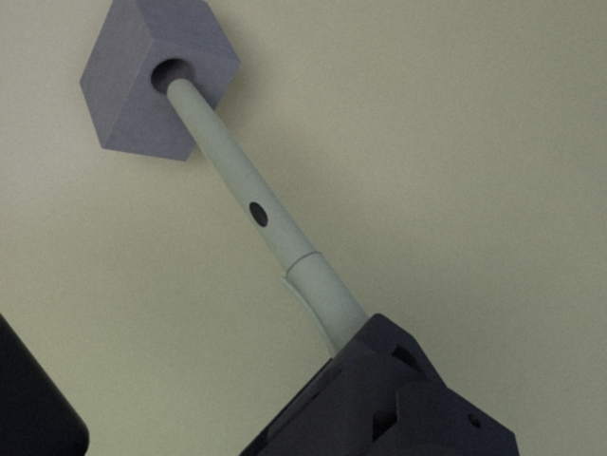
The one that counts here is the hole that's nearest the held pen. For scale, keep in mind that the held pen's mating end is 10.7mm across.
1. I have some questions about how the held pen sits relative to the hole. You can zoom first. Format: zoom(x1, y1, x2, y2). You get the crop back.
zoom(100, 20, 250, 170)
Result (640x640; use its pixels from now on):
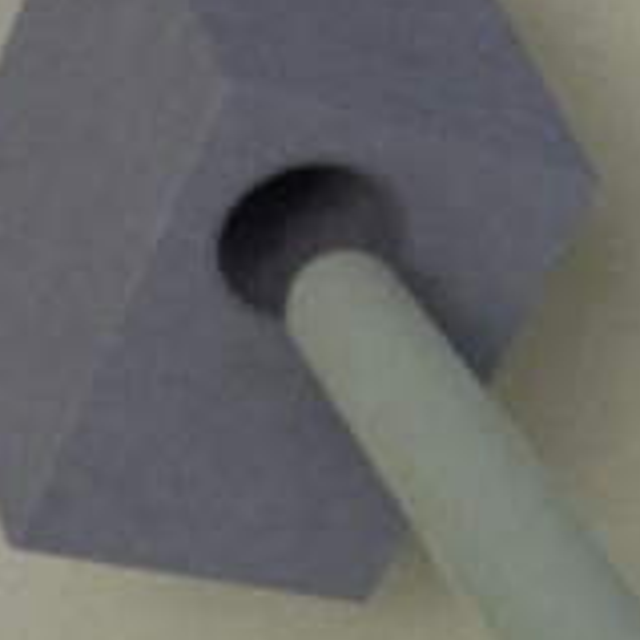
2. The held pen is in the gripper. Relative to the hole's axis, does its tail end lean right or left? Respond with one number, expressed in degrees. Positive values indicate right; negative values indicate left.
+8
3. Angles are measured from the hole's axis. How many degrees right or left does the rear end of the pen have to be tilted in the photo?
8° left.
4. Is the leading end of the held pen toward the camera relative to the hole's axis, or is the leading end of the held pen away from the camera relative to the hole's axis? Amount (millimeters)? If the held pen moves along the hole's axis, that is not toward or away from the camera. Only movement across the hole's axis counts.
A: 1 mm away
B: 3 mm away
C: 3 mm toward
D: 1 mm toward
B
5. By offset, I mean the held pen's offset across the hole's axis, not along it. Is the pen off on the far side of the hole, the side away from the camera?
Yes
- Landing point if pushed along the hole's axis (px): (319, 264)
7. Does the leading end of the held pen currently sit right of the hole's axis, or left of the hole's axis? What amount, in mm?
0 mm
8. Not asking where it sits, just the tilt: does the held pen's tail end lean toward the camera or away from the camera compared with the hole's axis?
Away
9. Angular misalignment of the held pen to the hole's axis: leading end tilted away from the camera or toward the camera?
Toward
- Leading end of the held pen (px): (329, 285)
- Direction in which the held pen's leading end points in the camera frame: [-0.53, -0.73, 0.43]
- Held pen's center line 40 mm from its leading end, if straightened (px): (478, 607)
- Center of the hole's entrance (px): (307, 241)
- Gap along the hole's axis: 3 mm
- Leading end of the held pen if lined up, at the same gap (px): (317, 263)
